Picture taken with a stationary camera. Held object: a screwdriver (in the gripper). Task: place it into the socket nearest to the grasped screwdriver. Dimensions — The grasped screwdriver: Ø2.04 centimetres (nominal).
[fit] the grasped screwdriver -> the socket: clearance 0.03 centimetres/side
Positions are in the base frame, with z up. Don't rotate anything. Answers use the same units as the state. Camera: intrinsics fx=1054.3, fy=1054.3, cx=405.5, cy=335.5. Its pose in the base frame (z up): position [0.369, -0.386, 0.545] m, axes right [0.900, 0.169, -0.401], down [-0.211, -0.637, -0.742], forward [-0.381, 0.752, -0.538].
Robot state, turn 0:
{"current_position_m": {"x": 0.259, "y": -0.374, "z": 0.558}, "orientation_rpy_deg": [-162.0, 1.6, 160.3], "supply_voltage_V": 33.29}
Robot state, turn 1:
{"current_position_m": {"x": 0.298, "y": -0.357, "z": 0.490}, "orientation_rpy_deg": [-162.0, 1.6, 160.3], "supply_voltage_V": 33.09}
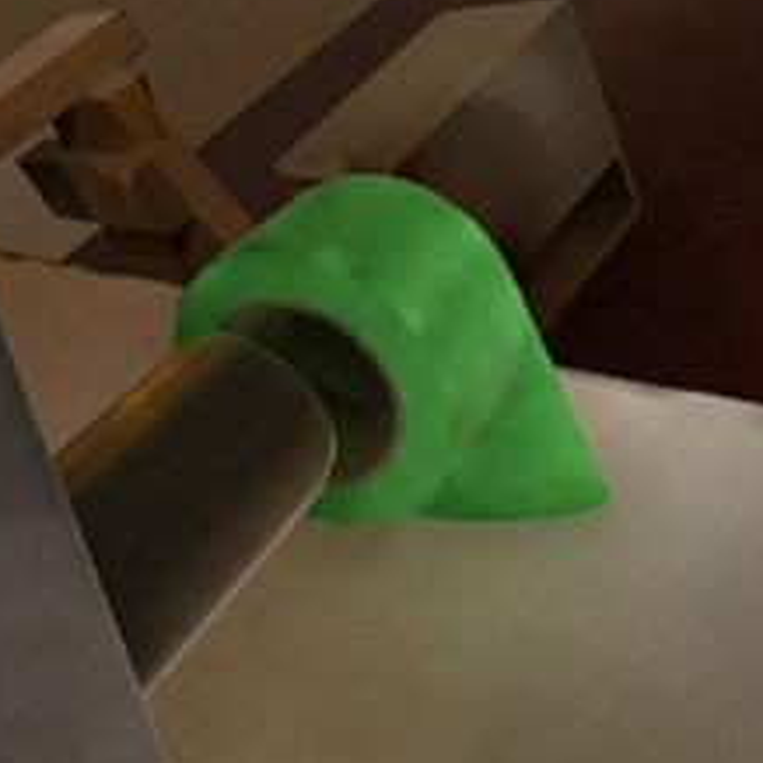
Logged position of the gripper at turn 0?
{"x": 0.259, "y": -0.374, "z": 0.558}
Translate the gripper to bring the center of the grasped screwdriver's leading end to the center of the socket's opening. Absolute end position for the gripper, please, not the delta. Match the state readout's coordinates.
{"x": 0.300, "y": -0.355, "z": 0.487}
